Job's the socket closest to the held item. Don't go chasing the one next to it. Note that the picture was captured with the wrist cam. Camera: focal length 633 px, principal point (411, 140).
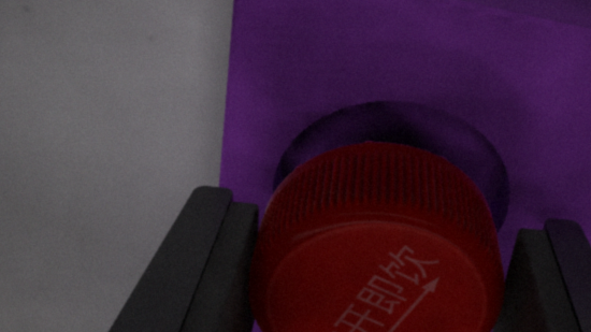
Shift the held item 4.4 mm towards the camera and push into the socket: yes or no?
No. That move goes the wrong way. Tilt the held item's rear end 3.2° away from the camera, pivoting on its leading end. Move the held item 4.4 mm away from the camera. Then guide it straight in.
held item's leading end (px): (378, 237)
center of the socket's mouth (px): (391, 201)
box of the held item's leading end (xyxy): [263, 140, 493, 317]
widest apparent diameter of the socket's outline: 237 px
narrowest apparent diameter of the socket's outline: 182 px
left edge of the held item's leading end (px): (263, 234)
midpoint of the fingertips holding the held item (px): (383, 269)
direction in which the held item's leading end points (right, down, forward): [-0.02, -0.52, 0.85]
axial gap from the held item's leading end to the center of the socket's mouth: 12.3 mm
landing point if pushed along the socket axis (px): (381, 178)
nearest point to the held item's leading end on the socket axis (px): (390, 261)
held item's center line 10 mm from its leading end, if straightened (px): (376, 296)
